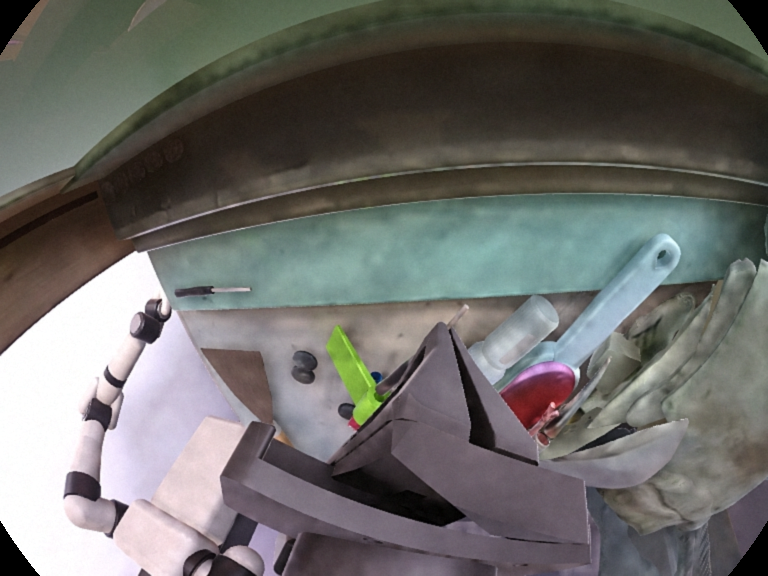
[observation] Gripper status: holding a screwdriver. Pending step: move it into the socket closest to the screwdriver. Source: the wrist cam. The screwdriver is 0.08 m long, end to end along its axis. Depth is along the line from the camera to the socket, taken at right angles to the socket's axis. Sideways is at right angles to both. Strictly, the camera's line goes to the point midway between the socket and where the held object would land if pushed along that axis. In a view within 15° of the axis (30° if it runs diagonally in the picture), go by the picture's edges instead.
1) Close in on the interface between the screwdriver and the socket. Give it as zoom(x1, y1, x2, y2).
zoom(320, 330, 420, 430)
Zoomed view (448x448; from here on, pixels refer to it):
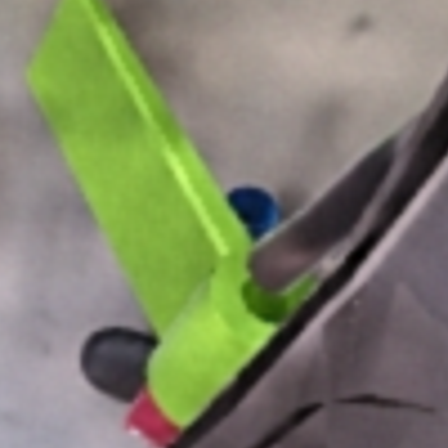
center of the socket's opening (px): (270, 300)
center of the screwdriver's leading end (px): (270, 269)
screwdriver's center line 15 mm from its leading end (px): (335, 222)
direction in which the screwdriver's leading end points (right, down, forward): [-0.54, 0.61, 0.58]
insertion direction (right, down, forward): [-0.42, 0.76, 0.50]
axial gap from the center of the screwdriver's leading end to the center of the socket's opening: 9.5 mm
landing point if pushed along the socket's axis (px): (242, 306)
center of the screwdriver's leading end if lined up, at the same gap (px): (299, 263)

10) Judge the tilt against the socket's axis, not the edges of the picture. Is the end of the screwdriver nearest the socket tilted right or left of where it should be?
left

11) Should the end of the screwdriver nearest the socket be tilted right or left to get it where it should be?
right

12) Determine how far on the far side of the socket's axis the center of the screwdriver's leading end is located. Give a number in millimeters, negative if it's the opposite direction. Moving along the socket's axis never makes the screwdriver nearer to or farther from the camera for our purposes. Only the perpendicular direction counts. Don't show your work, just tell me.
-4.1

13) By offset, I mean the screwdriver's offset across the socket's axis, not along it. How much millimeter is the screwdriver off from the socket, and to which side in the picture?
2.6 mm to the left

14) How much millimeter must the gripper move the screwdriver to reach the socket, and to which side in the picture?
2.6 mm to the right

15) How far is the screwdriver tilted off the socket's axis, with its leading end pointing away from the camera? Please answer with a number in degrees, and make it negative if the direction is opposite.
+3
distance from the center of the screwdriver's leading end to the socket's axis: 4.8 mm
